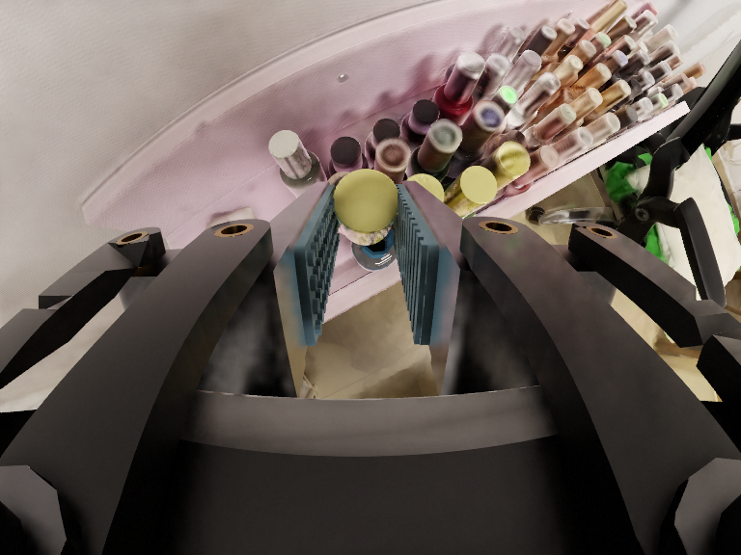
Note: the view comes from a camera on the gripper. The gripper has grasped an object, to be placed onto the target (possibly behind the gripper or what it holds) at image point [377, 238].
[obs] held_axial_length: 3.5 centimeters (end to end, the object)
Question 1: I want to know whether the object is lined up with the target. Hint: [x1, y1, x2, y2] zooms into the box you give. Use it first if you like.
[320, 180, 420, 280]
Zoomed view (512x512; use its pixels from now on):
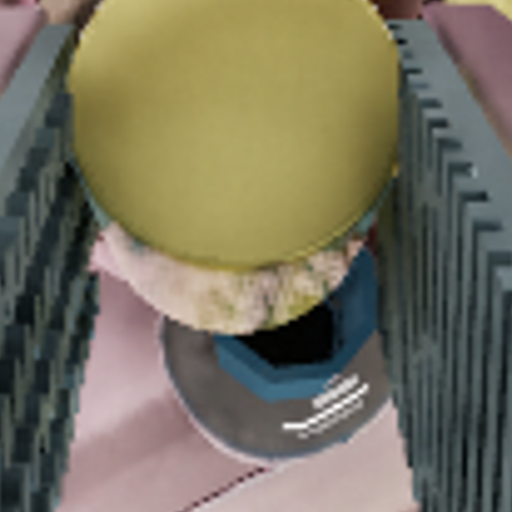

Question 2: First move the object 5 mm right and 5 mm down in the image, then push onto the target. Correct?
Yes. It's already straight, so go ahead.

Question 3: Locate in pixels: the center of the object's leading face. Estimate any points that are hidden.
x=233, y=204

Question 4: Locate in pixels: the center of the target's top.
x=294, y=298

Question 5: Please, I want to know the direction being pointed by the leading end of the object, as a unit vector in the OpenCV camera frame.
[-0.02, 0.00, 1.00]

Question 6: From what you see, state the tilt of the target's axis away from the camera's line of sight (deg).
7°

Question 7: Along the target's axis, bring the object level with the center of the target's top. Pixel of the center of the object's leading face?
x=235, y=240
